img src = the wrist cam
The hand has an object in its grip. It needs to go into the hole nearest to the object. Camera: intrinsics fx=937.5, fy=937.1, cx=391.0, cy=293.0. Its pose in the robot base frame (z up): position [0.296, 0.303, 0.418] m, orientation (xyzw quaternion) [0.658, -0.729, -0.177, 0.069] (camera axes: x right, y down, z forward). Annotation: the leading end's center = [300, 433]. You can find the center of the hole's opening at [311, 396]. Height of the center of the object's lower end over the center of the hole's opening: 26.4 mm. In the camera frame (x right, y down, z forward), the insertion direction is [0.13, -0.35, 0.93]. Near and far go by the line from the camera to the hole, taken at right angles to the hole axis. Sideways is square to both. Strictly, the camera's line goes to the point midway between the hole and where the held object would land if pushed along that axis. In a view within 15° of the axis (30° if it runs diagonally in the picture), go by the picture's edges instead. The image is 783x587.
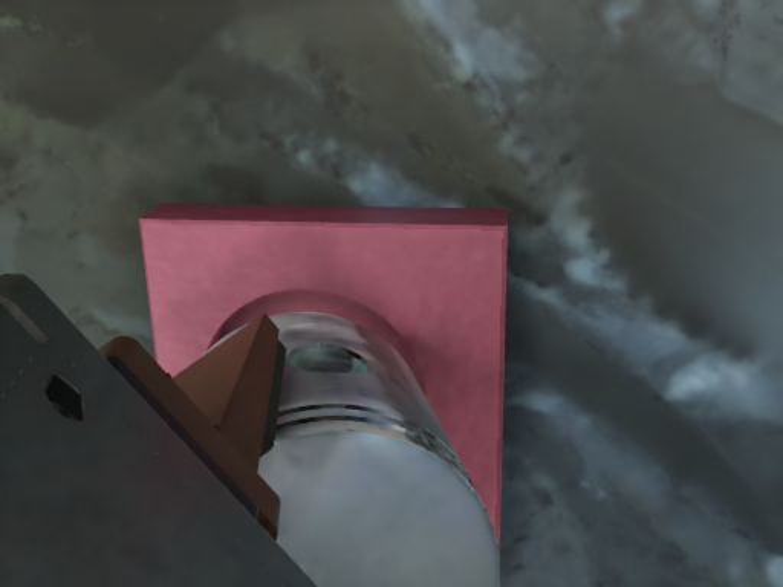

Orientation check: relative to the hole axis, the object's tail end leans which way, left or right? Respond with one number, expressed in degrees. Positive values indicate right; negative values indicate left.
13.8
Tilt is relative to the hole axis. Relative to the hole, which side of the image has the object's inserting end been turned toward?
Left
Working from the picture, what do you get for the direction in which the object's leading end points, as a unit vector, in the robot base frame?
[-0.05, 0.31, -0.95]
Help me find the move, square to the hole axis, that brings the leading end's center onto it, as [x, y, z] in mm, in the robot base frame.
[-3.8, 3.8, 0.0]
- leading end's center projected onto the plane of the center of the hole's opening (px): [324, 381]
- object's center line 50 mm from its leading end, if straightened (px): [235, 576]
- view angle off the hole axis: 29.6°
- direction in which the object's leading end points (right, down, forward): [-0.17, -0.27, 0.95]
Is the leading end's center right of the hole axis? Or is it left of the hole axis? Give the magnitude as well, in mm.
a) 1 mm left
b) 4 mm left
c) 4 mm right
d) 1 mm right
d
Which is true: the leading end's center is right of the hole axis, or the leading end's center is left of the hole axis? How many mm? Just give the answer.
right, 1 mm
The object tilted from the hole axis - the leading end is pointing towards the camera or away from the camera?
away
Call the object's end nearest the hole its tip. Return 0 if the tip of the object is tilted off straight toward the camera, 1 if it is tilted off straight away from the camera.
1
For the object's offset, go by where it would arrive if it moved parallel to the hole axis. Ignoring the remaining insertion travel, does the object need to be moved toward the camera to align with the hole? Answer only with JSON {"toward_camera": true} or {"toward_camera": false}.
{"toward_camera": false}
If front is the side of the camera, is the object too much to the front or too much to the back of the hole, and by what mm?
Too much to the front, 5 mm.
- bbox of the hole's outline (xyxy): [202, 288, 425, 495]
